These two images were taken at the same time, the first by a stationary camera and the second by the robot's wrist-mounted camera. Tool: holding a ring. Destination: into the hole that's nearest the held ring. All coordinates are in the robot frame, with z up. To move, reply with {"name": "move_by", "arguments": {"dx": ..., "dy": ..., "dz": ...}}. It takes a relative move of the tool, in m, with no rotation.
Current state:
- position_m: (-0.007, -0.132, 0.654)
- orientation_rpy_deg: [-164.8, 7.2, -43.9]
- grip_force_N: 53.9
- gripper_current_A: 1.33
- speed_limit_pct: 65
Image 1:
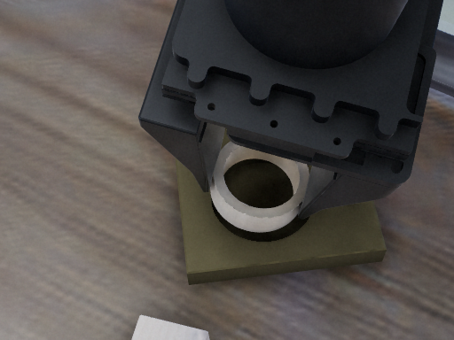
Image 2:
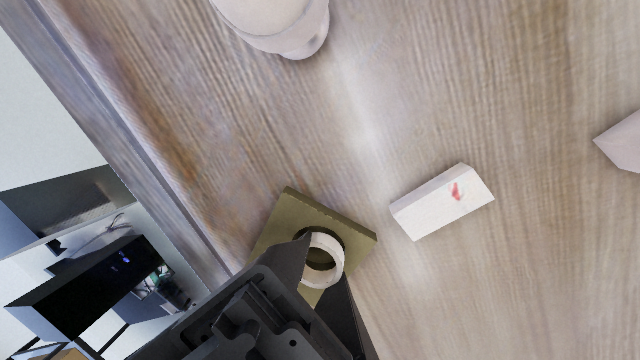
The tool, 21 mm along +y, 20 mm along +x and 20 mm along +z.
{"name": "move_by", "arguments": {"dx": 0.020, "dy": 0.021, "dz": 0.020}}
